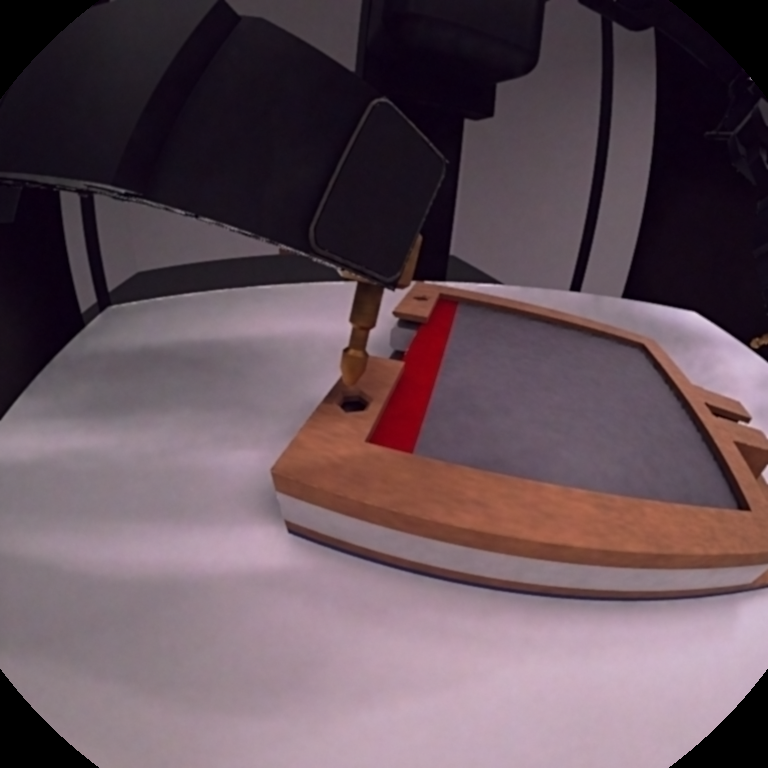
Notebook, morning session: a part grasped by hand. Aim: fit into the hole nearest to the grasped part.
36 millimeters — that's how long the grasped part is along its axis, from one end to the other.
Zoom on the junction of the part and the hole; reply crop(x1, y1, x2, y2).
crop(240, 240, 490, 490)
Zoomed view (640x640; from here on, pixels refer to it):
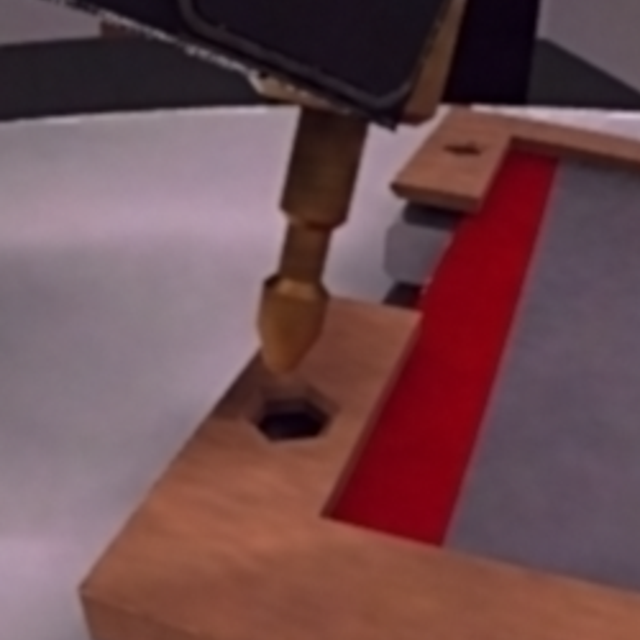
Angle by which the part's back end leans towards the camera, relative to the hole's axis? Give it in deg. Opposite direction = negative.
-14
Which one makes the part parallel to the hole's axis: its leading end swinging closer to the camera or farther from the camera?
Farther
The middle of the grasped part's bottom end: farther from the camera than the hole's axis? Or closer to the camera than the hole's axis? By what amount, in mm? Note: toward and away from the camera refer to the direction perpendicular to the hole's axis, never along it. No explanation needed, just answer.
Closer, 3.8 mm
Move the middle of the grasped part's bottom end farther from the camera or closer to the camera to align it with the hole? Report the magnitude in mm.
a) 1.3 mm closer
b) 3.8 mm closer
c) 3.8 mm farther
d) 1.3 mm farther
c
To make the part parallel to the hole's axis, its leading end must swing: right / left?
Right
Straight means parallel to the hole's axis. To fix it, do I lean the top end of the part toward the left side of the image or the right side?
Left side
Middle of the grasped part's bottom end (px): x=279, y=369
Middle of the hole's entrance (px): x=290, y=411
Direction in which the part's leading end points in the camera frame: [-0.23, 0.92, 0.32]
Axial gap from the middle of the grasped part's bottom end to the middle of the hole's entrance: 7.5 mm
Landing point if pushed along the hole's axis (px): x=279, y=435
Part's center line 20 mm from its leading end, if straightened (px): x=282, y=156
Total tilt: 17°
